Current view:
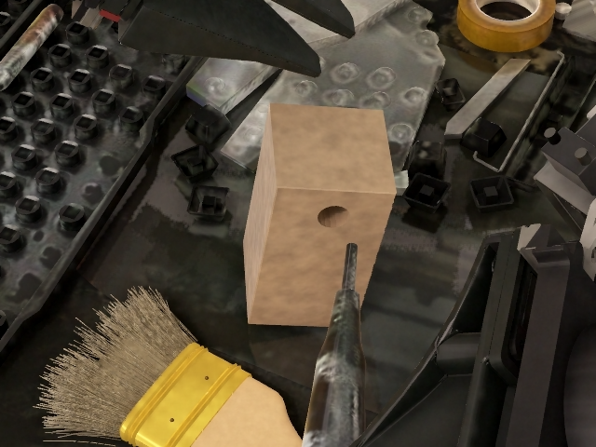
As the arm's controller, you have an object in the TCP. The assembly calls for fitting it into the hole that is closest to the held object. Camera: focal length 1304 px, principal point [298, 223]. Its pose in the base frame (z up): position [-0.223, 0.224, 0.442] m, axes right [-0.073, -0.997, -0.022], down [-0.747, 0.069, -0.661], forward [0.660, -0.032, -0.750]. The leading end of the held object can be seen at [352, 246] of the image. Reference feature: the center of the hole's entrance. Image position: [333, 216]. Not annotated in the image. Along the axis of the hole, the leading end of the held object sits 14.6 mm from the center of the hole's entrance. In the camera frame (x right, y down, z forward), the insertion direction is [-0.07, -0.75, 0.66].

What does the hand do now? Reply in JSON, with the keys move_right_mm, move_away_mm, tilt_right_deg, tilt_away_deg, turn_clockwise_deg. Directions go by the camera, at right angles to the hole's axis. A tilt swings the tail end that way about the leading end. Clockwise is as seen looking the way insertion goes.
{"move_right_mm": -5.6, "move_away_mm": -1.9, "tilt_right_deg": 10, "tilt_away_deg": -3, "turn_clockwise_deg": 0}
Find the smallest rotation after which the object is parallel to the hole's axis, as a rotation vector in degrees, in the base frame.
[0, 4, 10]
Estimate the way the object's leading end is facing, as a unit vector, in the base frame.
[0.98, -0.17, 0.07]
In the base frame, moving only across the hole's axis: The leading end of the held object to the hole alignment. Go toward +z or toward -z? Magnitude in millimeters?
+z, 1 mm
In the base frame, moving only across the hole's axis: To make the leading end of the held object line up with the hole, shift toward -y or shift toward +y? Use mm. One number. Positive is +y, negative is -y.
+6
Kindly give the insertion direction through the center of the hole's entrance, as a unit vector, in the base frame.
[1.00, 0.00, 0.00]
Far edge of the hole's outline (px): [335, 227]
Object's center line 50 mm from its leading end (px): [342, 357]
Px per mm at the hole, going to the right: 2.5
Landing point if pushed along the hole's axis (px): [348, 218]
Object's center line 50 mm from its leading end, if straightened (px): [365, 351]
